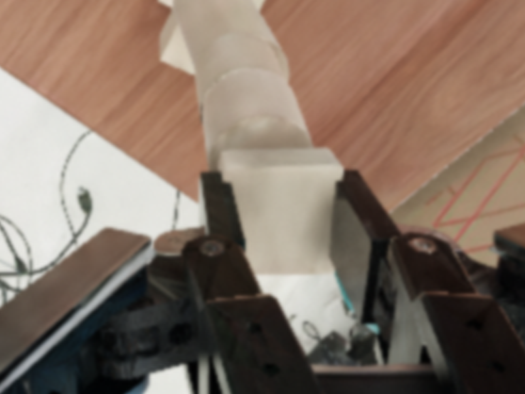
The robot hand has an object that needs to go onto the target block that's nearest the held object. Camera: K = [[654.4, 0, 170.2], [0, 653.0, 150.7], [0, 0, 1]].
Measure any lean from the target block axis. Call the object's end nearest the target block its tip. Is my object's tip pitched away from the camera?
Yes.
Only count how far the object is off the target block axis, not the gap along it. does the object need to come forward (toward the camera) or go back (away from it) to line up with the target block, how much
forward, 9.4 mm
